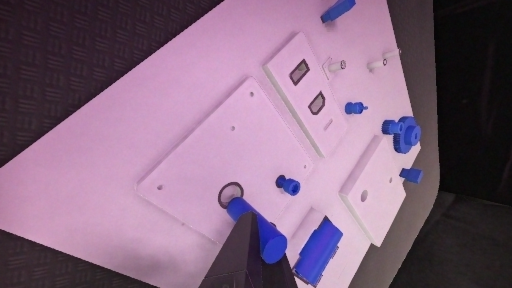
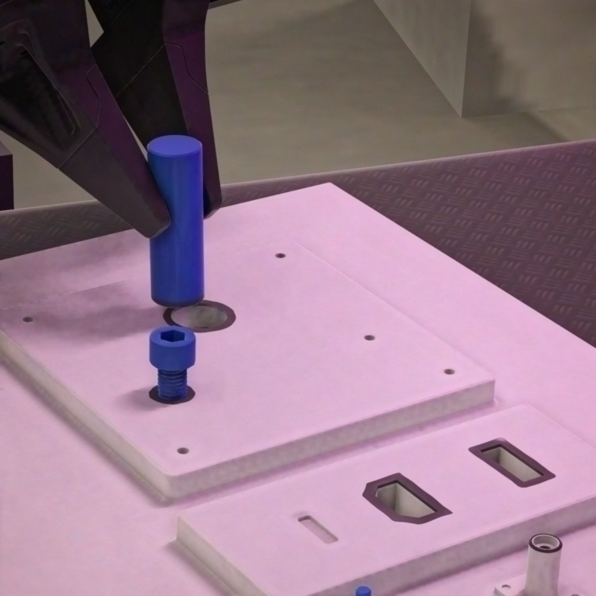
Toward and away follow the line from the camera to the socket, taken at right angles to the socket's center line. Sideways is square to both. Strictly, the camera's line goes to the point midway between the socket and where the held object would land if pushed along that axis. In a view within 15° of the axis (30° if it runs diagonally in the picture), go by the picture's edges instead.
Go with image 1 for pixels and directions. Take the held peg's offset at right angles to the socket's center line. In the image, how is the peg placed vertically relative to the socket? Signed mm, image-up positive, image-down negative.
-3 mm
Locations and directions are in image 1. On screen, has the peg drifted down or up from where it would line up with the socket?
Down
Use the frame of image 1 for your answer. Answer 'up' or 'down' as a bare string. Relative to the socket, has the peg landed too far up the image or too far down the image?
down
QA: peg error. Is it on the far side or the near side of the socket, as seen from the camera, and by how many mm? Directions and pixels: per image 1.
Far side, 6 mm
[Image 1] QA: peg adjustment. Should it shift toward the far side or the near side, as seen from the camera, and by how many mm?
Near side, 6 mm
